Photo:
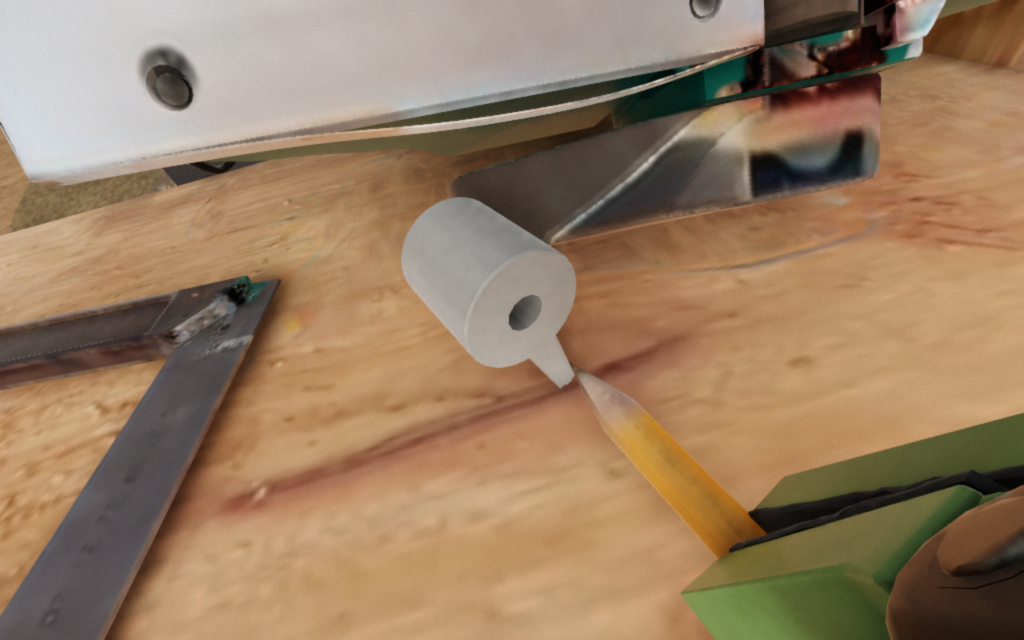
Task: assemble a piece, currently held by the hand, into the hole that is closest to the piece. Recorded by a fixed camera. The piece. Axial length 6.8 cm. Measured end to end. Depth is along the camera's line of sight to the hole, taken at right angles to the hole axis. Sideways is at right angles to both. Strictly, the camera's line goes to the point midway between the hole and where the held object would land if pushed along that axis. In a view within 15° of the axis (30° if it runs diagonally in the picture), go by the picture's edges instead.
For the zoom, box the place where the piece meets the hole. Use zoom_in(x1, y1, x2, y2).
zoom_in(470, 270, 720, 520)
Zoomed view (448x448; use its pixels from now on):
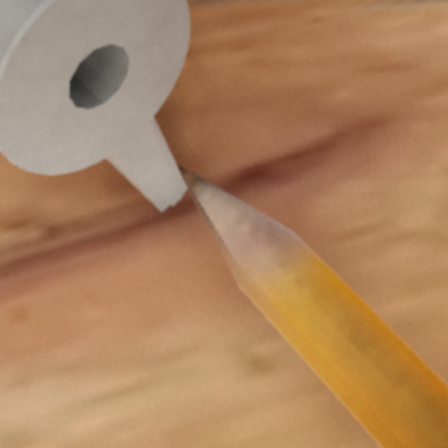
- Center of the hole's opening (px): [99, 77]
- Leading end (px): [176, 164]
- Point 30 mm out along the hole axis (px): [299, 248]
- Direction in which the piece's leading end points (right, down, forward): [-0.53, -0.59, 0.61]
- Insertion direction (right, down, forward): [-0.57, -0.52, 0.64]
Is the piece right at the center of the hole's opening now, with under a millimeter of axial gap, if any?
No
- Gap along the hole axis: 14.3 mm
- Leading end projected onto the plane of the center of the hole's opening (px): [96, 93]
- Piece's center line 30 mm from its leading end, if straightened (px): [431, 389]
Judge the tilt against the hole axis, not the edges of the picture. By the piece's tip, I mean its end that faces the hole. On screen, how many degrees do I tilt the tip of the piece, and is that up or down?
5°, down
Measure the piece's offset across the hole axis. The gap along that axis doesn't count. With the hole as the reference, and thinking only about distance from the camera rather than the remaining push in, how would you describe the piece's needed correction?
Closer to the camera
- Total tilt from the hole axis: 5°
